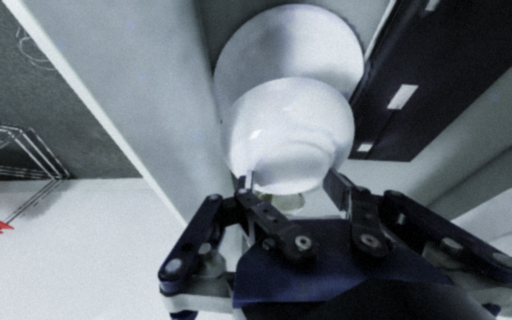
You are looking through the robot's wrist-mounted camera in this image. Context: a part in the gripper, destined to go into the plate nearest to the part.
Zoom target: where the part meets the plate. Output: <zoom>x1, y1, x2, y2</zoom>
<zoom>150, 0, 420, 270</zoom>
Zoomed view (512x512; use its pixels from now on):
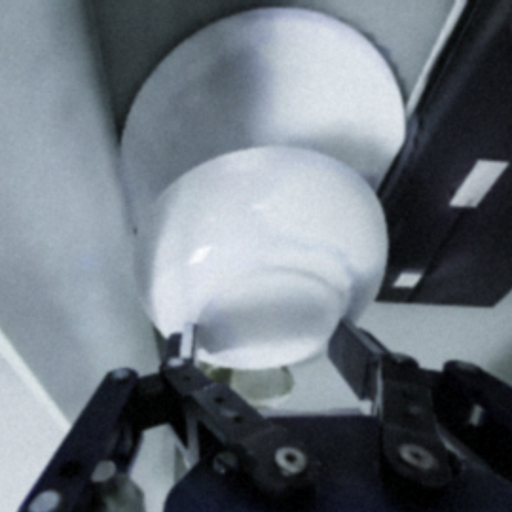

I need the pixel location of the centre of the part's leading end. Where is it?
(255, 273)

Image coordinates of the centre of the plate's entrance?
(257, 189)

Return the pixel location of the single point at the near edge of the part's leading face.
(225, 154)

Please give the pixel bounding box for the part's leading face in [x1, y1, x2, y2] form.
[131, 147, 385, 346]

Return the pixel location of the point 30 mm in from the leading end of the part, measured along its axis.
(263, 313)

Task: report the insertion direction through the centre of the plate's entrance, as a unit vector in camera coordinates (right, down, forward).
[-0.01, -0.73, 0.69]

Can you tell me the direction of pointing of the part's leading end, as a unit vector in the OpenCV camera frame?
[-0.02, -0.72, 0.69]

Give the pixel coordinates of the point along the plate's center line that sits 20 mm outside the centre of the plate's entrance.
(261, 207)

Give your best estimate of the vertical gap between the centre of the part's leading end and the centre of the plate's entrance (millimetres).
52 mm

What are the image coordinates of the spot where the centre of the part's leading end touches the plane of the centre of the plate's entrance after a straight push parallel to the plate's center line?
(245, 220)

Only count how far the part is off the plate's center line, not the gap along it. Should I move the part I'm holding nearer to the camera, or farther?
I should move it nearer.

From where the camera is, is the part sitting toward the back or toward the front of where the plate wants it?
back

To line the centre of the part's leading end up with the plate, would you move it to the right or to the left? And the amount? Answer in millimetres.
Right, 11 mm

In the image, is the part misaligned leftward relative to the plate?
Yes
